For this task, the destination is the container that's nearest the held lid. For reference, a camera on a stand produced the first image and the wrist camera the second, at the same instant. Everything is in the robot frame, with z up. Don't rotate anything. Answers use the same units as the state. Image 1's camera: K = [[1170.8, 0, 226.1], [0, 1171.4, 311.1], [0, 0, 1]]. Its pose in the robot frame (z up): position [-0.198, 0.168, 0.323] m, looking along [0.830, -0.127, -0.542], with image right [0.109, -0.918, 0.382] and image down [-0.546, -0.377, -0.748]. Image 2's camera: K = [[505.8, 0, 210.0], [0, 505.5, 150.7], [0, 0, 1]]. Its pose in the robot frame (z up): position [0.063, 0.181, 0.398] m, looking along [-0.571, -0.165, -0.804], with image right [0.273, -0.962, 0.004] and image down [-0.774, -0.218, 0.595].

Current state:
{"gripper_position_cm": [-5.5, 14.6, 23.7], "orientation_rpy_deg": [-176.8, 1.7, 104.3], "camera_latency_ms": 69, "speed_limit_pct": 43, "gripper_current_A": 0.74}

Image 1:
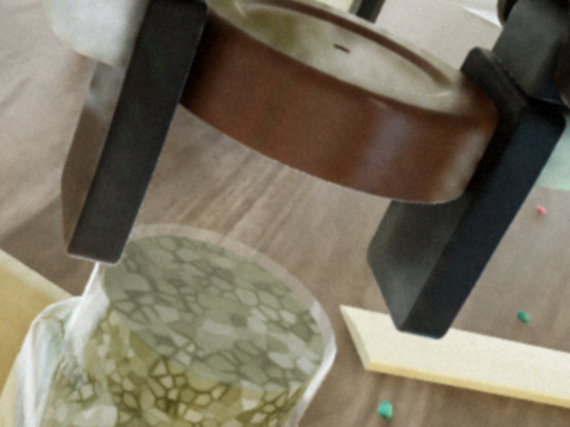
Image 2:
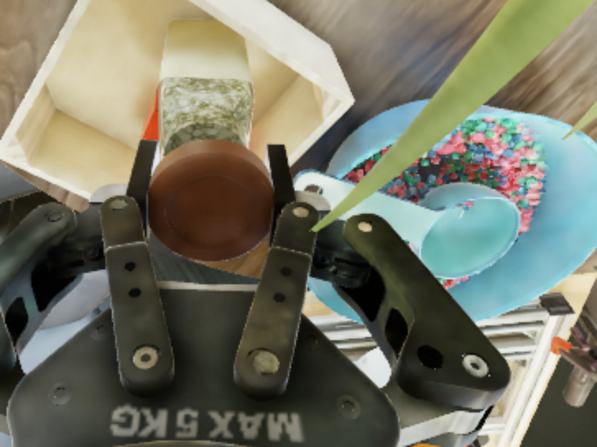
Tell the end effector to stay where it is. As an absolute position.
[-5.5, 14.6, 23.7]
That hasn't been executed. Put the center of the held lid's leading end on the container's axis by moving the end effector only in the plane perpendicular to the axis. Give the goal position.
[-6.1, 14.7, 23.7]
